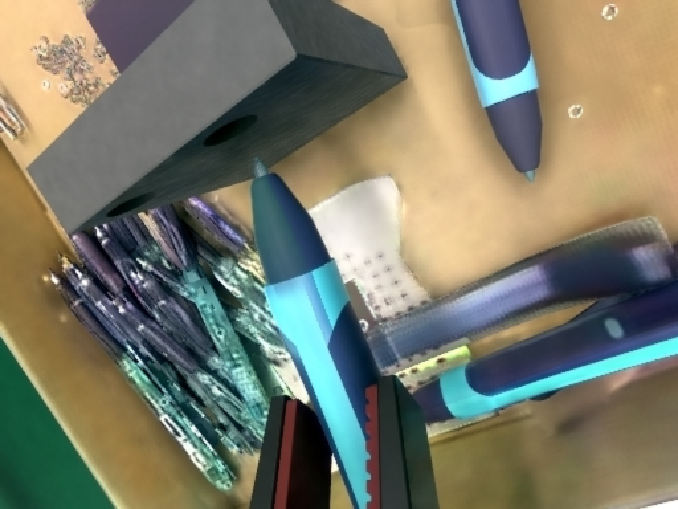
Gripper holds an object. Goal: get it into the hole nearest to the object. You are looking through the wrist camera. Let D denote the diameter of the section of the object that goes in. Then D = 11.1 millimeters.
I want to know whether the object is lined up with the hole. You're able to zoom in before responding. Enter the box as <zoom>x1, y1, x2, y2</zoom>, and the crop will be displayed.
<zoom>110, 60, 340, 290</zoom>
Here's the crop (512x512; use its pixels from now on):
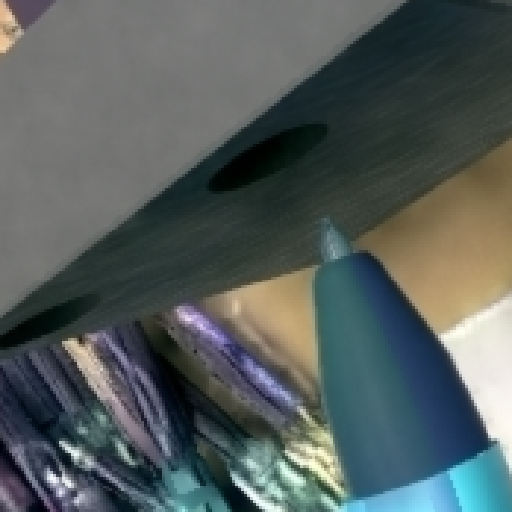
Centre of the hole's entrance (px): (268, 158)
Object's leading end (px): (325, 218)
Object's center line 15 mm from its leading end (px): (370, 341)
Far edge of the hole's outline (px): (277, 171)
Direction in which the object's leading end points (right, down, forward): [-0.33, -0.94, -0.11]
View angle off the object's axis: 81.3°
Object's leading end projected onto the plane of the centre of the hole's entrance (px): (293, 161)
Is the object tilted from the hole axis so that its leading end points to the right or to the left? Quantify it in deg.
9.5° right
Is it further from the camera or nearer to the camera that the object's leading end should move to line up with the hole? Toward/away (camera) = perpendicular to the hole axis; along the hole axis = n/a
Nearer
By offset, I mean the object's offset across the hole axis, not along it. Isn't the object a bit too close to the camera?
No
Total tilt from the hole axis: 9.6°
